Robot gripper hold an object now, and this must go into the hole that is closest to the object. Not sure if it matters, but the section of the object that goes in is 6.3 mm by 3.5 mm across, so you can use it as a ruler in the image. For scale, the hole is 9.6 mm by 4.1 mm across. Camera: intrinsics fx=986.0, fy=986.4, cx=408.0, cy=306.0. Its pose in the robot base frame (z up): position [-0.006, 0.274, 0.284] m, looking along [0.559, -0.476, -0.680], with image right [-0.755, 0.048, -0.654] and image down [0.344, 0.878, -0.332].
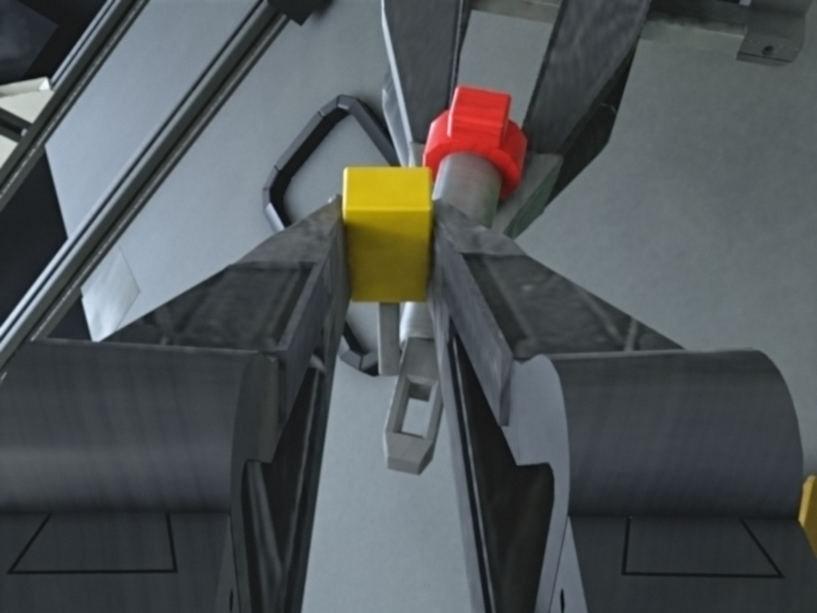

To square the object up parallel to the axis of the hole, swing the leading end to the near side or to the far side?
far side
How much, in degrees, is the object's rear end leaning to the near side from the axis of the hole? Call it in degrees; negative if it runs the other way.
-5
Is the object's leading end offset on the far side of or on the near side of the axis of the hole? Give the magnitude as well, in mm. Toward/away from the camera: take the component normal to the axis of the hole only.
far side, 6 mm
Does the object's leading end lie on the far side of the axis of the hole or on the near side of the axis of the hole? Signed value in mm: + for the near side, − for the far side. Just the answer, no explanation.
-6
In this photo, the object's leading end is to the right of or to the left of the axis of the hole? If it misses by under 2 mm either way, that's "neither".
left
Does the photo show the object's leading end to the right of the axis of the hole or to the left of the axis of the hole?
left
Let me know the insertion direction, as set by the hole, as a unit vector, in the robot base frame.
[0.67, 0.02, -0.74]
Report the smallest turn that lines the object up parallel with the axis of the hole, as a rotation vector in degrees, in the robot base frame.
[-4, 0, -3]
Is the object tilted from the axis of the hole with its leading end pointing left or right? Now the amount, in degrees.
0 degrees
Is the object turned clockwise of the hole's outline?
No.
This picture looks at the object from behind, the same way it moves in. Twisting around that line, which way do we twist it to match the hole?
Clockwise.
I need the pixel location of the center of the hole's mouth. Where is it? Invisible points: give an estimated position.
(415, 406)
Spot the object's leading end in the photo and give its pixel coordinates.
(389, 367)
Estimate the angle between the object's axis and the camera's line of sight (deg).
31 degrees
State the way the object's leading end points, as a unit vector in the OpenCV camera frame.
[-0.01, 0.56, 0.83]
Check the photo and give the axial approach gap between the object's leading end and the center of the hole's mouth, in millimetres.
2 mm
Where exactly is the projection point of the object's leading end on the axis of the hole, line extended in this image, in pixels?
(416, 402)
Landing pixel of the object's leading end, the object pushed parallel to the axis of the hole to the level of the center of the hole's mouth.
(389, 371)
